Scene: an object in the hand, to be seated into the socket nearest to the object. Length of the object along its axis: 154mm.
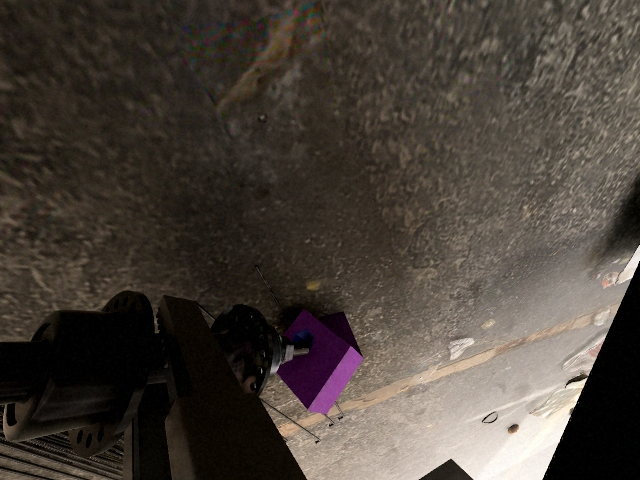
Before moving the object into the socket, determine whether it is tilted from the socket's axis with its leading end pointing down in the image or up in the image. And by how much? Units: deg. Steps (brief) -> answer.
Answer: Leading end at [305, 348]
50 mm back along its center line: [241, 353]
If it were straight, that would be at [261, 319]
The difference has a component of 29.5 px down in the image
At about 2.24 px/mm, that's 29.5 / 2.24 = 13.2 mm
Its rear end leans asin(13.2 / 50) = 15° that way, so its leading end points up in the image
So: Up, 15 deg
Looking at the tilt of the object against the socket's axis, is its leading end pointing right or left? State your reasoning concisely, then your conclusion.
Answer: Leading end at [305, 348]
50 mm back along its center line: [241, 353]
If it were straight, that would be at [261, 319]
The difference has a component of 18.2 px left
At about 1.86 px/mm, that's 18.2 / 1.86 = 9.8 mm
Its rear end leans asin(9.8 / 50) = 11° that way, so its leading end points right
So: Right
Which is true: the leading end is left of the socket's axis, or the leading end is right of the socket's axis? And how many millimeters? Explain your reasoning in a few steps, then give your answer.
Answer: Leading end at [305, 348], socket at [302, 341]
Gap along the axis ≈ 6.6 mm
Pushed straight in, it lands at [309, 351]
Its miss has a component of 7.0 px right
Scale that way ≈ 1.42 px/mm
Offset = 7.0 / 1.42 = 4.9 mm
So: Right, 4.9 mm
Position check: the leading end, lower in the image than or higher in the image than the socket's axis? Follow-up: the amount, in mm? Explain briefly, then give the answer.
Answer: Leading end at [305, 348], socket at [302, 341]
Gap along the axis ≈ 6.6 mm
Pushed straight in, it lands at [309, 351]
Its miss has a component of 10.4 px down in the image
Scale that way ≈ 1.62 px/mm
Offset = 10.4 / 1.62 = 6.4 mm
So: Lower, 6.4 mm
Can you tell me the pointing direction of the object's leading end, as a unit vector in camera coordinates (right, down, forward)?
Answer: [0.53, 0.30, 0.79]
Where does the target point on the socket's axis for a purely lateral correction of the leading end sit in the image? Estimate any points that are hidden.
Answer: [298, 338]
